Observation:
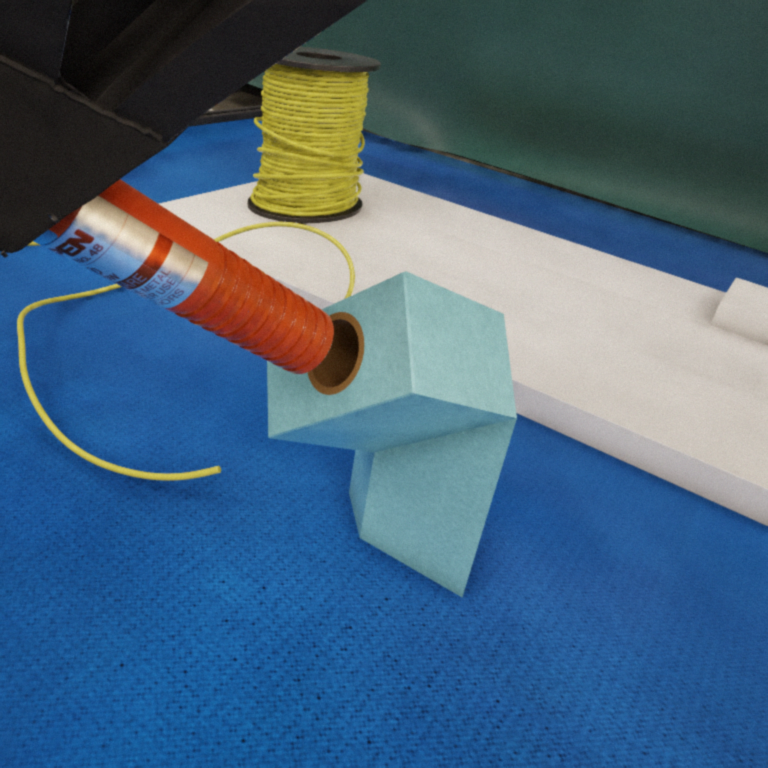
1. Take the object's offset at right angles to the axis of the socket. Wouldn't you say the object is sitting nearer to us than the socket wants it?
Yes

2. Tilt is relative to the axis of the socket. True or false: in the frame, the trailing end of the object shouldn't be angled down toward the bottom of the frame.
False

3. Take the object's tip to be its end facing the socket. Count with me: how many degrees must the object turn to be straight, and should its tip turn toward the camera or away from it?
4 degrees, toward the camera.

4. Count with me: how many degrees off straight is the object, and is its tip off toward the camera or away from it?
4 degrees, away from the camera.

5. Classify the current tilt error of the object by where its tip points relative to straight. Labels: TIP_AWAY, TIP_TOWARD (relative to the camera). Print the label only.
TIP_AWAY

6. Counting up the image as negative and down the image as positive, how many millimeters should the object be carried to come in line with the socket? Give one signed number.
+0.8 mm

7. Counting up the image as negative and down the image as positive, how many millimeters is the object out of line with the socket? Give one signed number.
-0.8 mm
